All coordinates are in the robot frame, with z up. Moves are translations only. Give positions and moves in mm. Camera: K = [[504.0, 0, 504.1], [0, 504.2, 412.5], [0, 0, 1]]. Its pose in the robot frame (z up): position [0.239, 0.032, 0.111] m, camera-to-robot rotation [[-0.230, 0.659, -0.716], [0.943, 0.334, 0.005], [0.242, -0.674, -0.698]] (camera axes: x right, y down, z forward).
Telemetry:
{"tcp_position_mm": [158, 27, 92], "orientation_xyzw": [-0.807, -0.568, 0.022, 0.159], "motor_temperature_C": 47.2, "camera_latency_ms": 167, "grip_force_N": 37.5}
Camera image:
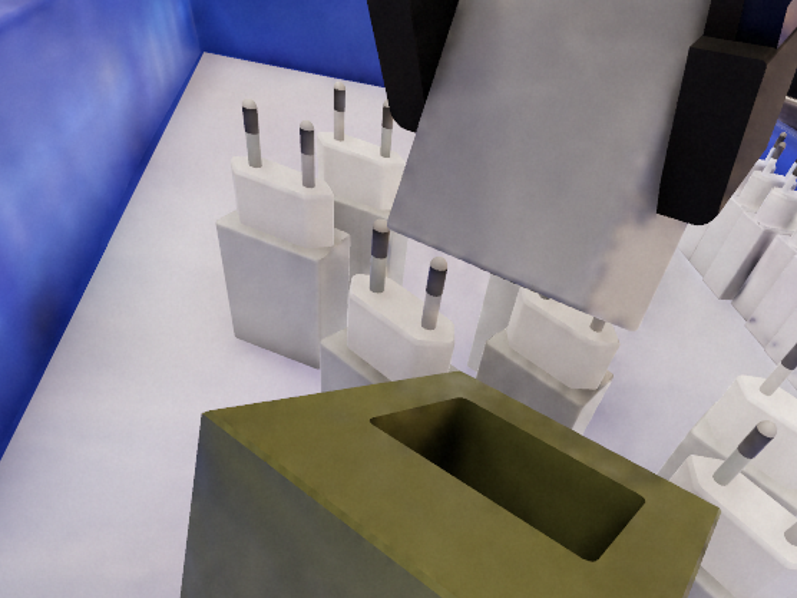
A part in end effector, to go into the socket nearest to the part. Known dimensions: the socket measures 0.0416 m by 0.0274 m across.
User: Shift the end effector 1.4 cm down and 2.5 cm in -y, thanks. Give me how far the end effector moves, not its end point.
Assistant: [0, -25, -14]

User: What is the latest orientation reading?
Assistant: [-0.807, -0.568, 0.022, 0.159]

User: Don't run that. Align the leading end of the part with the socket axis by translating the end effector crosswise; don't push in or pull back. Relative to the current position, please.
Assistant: [4, 10, 2]
